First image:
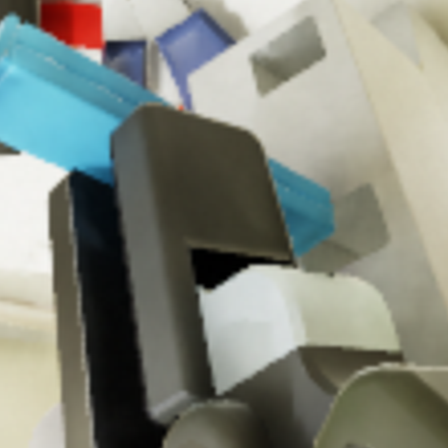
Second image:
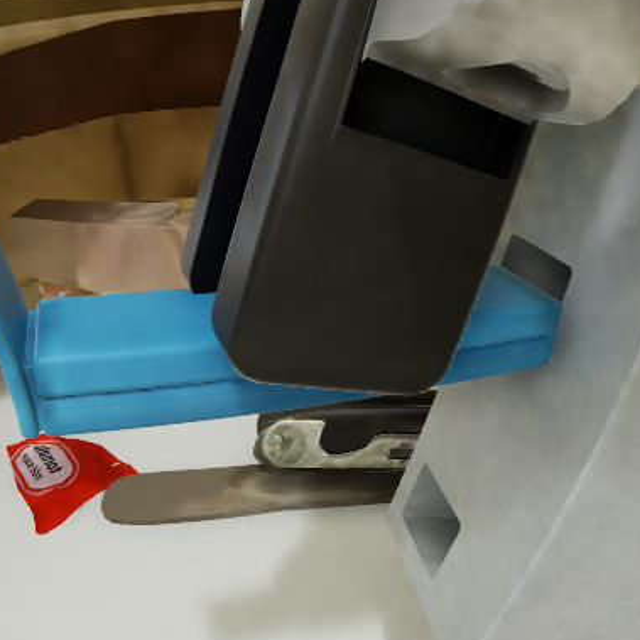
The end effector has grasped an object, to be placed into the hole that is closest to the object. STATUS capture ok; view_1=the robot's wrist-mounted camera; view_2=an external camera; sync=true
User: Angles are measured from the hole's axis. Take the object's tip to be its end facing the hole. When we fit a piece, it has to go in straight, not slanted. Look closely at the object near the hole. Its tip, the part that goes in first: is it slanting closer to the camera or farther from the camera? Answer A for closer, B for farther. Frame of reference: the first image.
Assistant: A

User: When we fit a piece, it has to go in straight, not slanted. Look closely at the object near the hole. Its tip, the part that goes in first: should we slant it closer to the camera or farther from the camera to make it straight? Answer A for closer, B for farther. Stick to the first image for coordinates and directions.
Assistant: B

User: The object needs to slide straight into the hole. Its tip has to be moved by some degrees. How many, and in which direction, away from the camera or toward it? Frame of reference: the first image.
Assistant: 15.4 degrees, away from the camera.

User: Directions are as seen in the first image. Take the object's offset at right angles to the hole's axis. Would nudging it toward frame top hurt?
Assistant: No

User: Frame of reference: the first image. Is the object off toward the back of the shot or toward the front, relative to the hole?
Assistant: Toward the back

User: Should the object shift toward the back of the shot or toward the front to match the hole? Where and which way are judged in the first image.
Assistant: Toward the front
